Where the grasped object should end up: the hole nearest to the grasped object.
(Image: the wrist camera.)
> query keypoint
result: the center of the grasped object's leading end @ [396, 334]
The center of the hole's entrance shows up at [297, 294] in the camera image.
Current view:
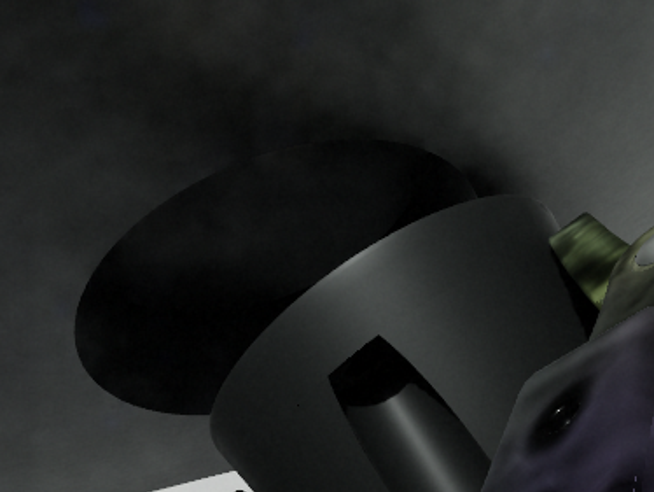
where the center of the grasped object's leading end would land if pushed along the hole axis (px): [375, 288]
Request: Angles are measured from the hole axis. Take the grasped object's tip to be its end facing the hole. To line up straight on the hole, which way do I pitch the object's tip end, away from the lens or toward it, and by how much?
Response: Away from the lens, 8°
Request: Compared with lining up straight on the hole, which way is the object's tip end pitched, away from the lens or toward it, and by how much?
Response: Toward the lens, 8°
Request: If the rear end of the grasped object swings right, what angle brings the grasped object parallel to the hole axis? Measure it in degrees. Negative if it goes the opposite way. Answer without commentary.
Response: -9
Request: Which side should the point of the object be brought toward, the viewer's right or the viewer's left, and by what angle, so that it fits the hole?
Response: The viewer's right, 9°
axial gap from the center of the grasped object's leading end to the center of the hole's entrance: 9.6 mm
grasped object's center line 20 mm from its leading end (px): [467, 441]
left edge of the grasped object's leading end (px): [219, 449]
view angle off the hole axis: 56°
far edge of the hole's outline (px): [341, 381]
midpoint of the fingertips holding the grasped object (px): [437, 402]
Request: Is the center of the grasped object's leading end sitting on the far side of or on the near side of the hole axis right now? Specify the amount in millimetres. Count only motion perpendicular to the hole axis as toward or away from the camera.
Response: far side, 7.5 mm
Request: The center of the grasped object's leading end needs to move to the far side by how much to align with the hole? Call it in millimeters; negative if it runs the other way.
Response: -7.5
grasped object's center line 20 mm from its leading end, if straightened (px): [448, 446]
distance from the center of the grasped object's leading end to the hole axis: 14.0 mm
